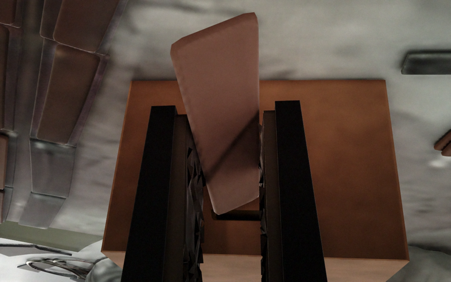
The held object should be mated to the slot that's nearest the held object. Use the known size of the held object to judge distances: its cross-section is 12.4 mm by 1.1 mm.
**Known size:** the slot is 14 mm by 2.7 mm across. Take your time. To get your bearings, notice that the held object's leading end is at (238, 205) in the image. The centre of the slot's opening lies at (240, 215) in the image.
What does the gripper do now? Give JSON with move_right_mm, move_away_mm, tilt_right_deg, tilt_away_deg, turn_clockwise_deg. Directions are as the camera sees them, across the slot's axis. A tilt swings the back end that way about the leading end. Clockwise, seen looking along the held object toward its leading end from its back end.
{"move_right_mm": 0.1, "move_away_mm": 0.5, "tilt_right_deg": 0, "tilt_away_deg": 0, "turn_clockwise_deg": 27}

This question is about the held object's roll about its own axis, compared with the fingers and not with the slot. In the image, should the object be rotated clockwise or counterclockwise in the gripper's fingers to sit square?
clockwise

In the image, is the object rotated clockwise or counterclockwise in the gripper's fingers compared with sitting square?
counterclockwise

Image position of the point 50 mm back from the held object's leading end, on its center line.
(223, 96)

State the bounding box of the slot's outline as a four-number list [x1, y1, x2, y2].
[214, 210, 265, 220]

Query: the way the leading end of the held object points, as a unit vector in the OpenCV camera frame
[0.07, 0.46, 0.88]

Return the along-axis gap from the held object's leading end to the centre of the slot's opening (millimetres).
8.9 mm

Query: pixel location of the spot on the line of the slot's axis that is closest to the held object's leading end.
(238, 204)

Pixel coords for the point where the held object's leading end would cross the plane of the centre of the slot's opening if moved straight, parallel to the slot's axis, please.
(239, 217)
